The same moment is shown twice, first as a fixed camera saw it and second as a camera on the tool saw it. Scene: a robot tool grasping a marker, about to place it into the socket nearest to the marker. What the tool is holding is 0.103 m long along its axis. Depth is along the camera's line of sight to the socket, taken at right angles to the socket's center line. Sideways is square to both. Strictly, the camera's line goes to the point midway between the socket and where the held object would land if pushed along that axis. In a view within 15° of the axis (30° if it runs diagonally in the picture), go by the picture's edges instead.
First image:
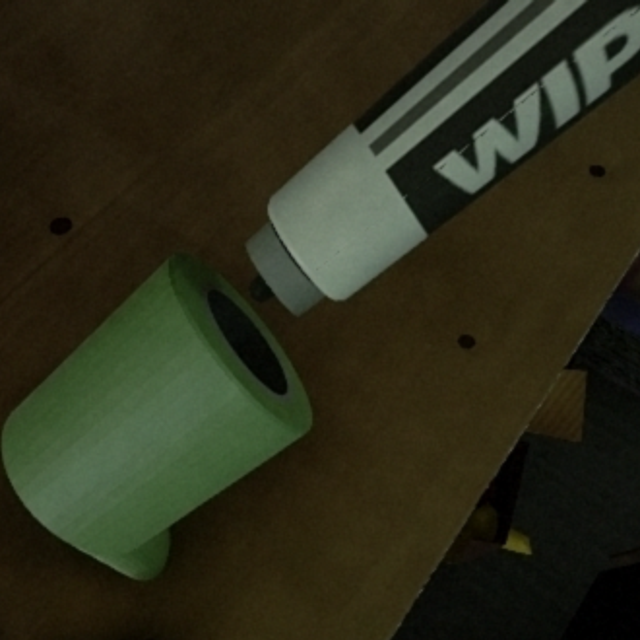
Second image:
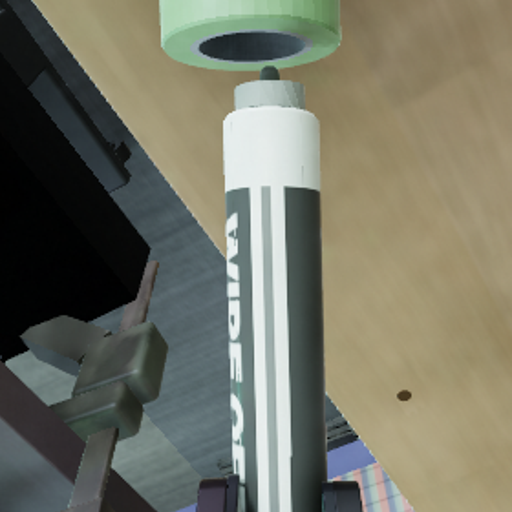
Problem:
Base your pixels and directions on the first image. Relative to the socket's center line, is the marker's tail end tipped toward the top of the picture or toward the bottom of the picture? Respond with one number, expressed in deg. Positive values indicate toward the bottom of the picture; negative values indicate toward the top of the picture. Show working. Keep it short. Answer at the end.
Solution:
Leading end at (251,298)
30 mm back along its center line: (431,146)
If it were straight, that would be at (430,144)
The difference has a component of 2.1 px toward the bottom of the picture
At about 8.22 px/mm, that's 2.1 / 8.22 = 0.3 mm
Its tail end leans asin(0.3 / 30) = 1° that way, so its leading end points toward the top of the picture
=> 1
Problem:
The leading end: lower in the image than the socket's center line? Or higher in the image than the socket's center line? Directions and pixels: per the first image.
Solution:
Higher
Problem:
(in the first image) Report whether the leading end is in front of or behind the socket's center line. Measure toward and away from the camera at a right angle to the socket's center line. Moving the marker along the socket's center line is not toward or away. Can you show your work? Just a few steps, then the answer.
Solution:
The first image: leading end at (251,298), socket at (249,342)
The second image: leading end at (269,65), socket at (251,47)
Let g be the gap along the axis, d the offset away from the first image's camera, and s the offset downward in the first image
s ≈ -4.9 mm
In the first image it looks 4.2 mm out along the axis: 0.97 g + 0.25 d + 0.01 s = 4.2
In the second image it looks 3.1 mm across the axis (right is positive): 0.61 d - 0.79 s = 3.1
Solving: g = 4.7 mm, d = -1.3 mm
=> In front
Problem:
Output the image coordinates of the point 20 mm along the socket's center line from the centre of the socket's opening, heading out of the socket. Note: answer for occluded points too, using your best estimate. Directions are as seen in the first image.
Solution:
(355,256)
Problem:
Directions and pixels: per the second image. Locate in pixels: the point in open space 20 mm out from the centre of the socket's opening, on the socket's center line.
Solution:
(255,150)
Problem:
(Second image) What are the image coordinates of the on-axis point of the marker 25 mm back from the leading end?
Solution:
(272,198)
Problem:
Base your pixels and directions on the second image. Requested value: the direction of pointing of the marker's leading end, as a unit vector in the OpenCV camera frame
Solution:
[-0.02, -1.00, 0.03]
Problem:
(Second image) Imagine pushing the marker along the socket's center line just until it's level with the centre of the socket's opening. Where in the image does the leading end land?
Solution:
(268,40)
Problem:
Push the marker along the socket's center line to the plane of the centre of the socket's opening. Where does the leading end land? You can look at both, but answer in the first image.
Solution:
(228,317)
